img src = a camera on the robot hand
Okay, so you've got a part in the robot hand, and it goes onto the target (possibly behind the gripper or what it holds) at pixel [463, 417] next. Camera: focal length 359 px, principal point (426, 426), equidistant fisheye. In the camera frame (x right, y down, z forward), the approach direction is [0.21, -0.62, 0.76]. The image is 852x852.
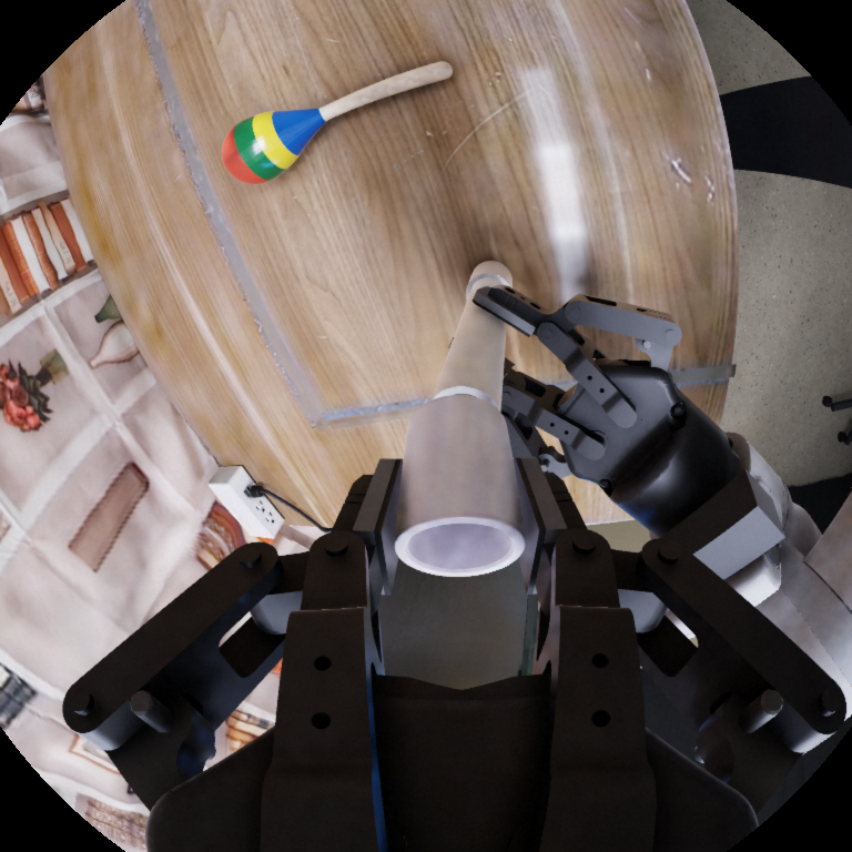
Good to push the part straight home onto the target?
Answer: Not yet. Swing the part's rear end 10 deg to the left and 2 deg nearer to the camera, pivoting on its leading end. Move the part 0.9 mm to the right and 2.8 mm further from the camera. Then guide it straight on.

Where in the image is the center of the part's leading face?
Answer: (457, 433)

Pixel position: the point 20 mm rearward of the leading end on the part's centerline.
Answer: (458, 480)

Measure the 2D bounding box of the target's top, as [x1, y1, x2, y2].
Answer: [428, 387, 499, 444]

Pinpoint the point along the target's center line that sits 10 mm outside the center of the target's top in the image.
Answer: (459, 434)

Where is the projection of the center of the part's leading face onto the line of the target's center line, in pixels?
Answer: (458, 440)

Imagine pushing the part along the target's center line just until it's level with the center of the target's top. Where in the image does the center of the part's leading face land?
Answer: (462, 411)

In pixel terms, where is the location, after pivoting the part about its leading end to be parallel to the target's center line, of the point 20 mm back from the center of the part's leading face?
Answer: (446, 476)
